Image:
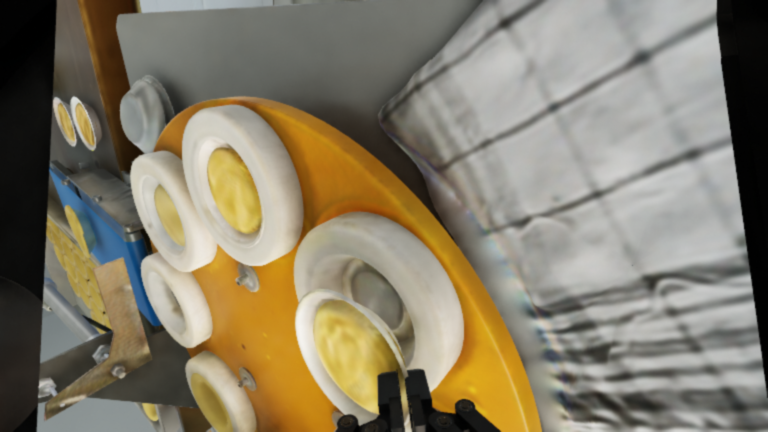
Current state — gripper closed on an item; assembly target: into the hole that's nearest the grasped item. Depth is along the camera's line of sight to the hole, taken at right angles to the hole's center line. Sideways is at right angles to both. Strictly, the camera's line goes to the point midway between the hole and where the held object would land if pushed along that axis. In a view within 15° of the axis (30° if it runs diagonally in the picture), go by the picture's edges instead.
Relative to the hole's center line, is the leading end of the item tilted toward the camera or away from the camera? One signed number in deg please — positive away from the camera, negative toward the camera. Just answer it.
-1
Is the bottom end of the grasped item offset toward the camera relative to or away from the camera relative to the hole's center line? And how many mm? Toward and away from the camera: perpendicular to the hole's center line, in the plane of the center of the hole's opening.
3.3 mm toward
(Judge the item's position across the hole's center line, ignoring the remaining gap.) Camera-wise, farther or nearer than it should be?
Nearer
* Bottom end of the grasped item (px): [367, 345]
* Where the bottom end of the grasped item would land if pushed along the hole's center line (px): [378, 335]
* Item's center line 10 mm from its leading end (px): [353, 356]
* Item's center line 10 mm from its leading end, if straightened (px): [353, 357]
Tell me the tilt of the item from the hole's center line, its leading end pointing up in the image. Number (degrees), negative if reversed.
-1
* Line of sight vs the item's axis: 57 deg
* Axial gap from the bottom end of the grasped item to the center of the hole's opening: 9.1 mm
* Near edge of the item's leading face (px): [391, 327]
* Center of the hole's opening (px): [359, 316]
